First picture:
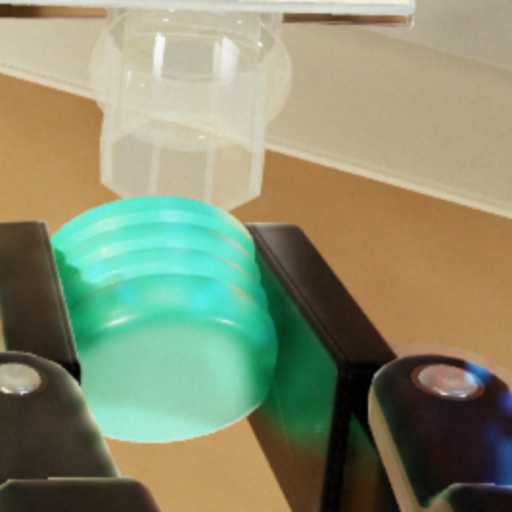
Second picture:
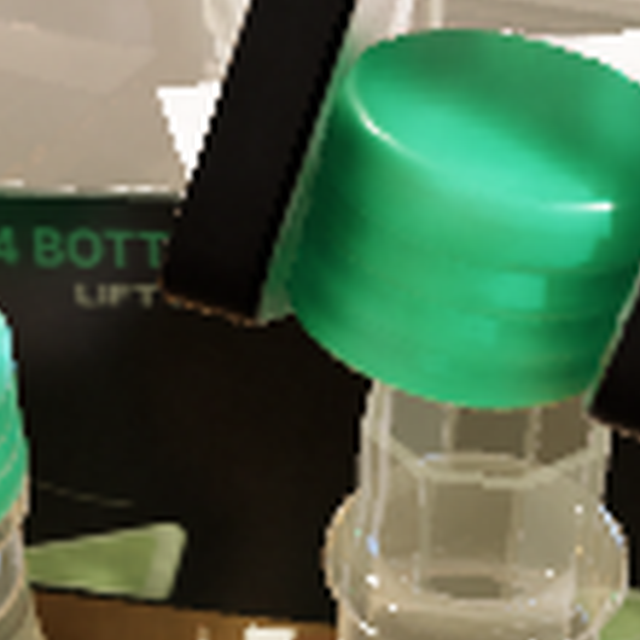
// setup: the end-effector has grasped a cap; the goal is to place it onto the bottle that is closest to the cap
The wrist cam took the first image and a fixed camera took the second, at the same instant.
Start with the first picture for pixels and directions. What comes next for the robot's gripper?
Swing the cap's tail end 12.0 degrees left, pivoting on its leading end. Move the cap 0.0032 m right and 0.0041 m toward the camera. Then slide it straight on.
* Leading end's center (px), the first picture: [144, 264]
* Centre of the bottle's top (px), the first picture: [180, 167]
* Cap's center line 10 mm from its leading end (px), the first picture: [156, 333]
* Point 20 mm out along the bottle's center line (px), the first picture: [169, 300]
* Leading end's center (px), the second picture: [449, 309]
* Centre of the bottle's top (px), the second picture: [487, 411]
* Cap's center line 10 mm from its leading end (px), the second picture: [488, 194]
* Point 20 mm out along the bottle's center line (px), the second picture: [509, 192]
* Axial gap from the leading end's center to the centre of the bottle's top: 0.0122 m
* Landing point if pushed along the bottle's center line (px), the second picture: [439, 436]
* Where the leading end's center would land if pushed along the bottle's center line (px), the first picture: [152, 186]
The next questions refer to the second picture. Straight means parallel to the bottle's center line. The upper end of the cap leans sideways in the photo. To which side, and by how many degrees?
Right, 12.1°
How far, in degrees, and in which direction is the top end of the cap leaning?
12.1° to the right
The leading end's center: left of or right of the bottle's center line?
Left
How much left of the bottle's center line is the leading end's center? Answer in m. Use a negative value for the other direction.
+0.0036
